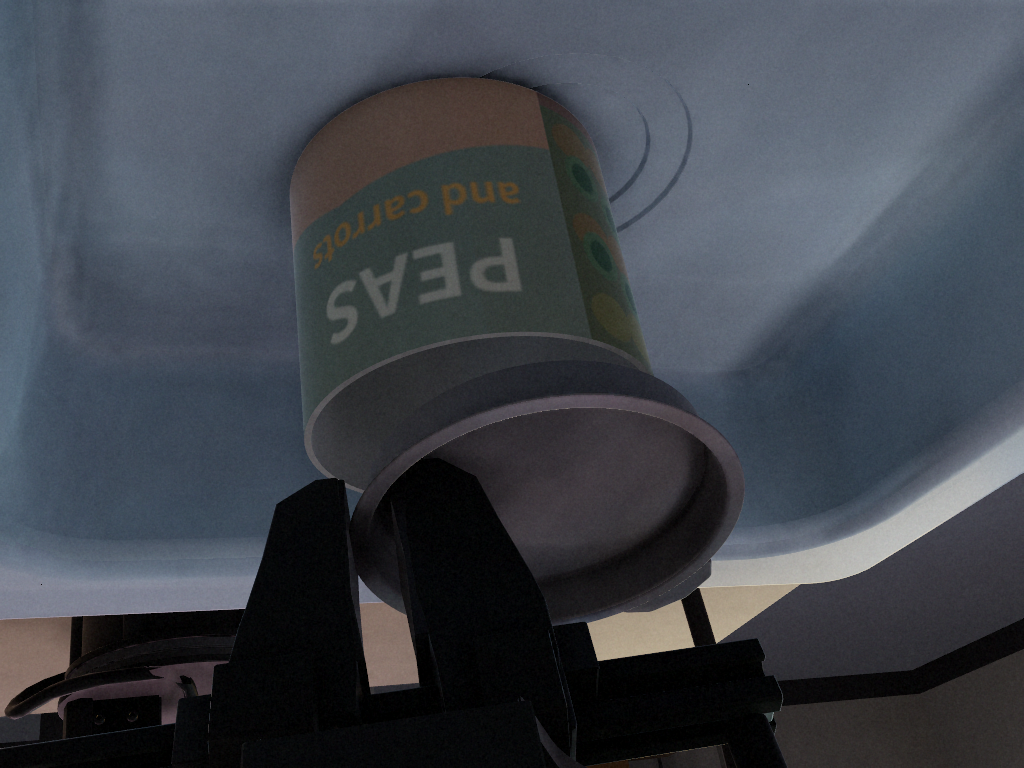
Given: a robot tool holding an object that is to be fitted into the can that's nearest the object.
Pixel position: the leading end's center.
(539, 481)

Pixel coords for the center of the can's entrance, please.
(483, 429)

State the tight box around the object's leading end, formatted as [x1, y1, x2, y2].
[366, 359, 707, 576]

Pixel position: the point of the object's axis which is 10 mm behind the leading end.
(549, 528)

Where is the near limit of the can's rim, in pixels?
(464, 340)

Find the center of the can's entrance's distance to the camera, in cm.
18.5 cm

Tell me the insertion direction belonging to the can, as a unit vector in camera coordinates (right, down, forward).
[-0.15, -0.86, 0.49]

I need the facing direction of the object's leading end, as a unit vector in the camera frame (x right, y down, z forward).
[-0.15, -0.72, 0.67]

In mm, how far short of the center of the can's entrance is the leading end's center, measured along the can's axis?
12 mm

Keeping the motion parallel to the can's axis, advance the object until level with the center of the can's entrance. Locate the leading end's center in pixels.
(528, 422)

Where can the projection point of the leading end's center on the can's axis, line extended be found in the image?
(492, 488)

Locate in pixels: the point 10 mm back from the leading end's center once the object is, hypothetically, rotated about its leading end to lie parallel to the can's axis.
(549, 534)

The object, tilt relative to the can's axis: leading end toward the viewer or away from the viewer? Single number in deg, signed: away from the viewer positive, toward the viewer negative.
13.2

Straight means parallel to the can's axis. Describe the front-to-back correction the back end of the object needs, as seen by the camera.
Leaning away from the camera

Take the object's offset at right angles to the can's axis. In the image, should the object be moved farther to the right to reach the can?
No

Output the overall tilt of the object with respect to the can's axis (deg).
13.3
